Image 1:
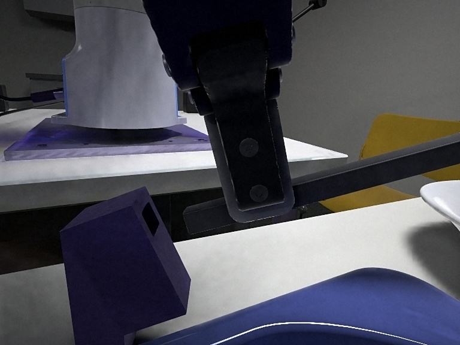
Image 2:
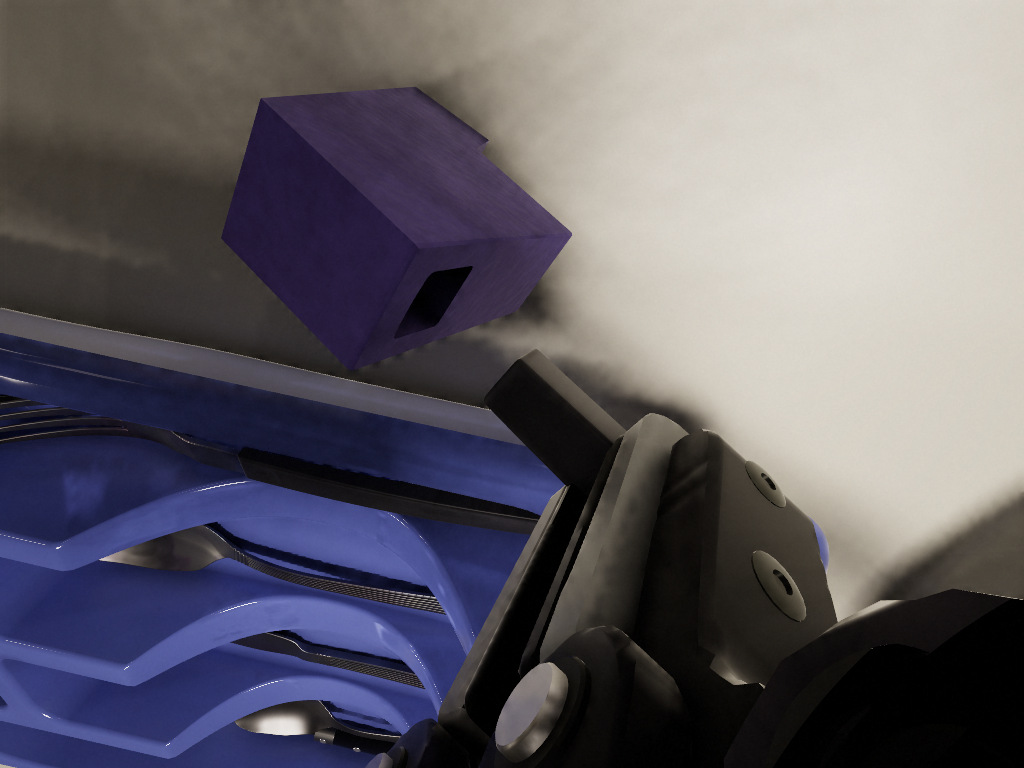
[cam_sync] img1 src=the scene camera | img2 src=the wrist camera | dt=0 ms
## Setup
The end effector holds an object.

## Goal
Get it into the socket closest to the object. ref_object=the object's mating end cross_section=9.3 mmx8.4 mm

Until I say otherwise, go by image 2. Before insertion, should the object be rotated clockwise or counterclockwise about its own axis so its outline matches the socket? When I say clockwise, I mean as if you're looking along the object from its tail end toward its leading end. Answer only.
counterclockwise

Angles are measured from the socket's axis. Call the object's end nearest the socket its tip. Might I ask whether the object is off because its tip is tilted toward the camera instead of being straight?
Yes

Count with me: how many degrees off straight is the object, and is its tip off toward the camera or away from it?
5 degrees, toward the camera.

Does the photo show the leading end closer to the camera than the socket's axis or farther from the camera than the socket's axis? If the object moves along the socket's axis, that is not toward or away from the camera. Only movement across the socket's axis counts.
farther

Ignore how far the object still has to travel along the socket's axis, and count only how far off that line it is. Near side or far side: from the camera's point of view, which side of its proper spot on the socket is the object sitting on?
Far side
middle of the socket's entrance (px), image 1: (150, 218)
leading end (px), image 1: (187, 220)
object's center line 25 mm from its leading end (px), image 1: (253, 202)
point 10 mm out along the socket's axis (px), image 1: (175, 209)
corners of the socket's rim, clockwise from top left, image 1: (148, 200), (159, 223), (153, 237), (140, 212)
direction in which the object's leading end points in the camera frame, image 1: [-0.96, 0.27, 0.07]
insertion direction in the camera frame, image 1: [-0.94, 0.34, 0.06]
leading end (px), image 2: (508, 373)
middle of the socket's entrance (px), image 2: (433, 302)
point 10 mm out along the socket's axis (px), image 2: (486, 353)
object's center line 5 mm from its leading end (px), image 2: (534, 397)
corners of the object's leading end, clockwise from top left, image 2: (517, 357), (535, 346), (500, 386), (479, 402)
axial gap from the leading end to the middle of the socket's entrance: 13.0 mm
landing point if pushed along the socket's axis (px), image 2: (444, 311)
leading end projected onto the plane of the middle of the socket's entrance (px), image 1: (154, 232)
